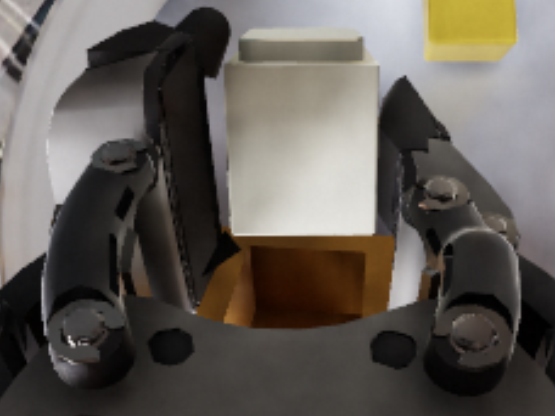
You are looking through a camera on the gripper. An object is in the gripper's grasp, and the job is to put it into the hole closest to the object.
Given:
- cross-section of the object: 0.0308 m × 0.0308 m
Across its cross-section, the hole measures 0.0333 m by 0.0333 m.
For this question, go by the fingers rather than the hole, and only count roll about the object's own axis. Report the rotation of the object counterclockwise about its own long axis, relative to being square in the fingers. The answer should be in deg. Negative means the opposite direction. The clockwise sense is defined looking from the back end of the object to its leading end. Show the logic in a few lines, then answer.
Across its leading end, its midline runs from [238, 208] to [369, 207]
Square in the fingers, that would run from [238, 208] to [369, 207]
So it's rolled about 0°
Final answer: 0
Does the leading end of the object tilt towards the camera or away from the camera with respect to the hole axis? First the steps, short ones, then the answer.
If it were straight, the object would be seen about 56° from end-on
It's seen about 68° from end-on
Its back end leans 68 - 56 = 12° away from the camera, so its leading end points towards the camera
Final answer: towards
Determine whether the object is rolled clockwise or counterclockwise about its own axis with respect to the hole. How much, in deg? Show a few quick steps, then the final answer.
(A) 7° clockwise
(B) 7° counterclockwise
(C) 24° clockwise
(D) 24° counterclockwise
Across its leading end, its midline runs from [238, 208] to [369, 207]
Matched to the hole, that would run from [240, 205] to [369, 210]
So it's rolled about 7° counterclockwise
Final answer: B
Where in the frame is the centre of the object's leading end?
[303, 208]
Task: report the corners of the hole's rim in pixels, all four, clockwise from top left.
[249, 245], [366, 251], [359, 338], [221, 327]
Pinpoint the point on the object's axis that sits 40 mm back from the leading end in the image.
[301, 38]
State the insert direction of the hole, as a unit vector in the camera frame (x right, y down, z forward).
[0.01, 0.91, 0.41]
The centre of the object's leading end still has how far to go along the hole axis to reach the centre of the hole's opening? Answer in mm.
25.5 mm
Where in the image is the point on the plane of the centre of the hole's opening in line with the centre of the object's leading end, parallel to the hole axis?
[307, 289]
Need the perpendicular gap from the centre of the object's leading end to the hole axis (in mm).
2.1 mm
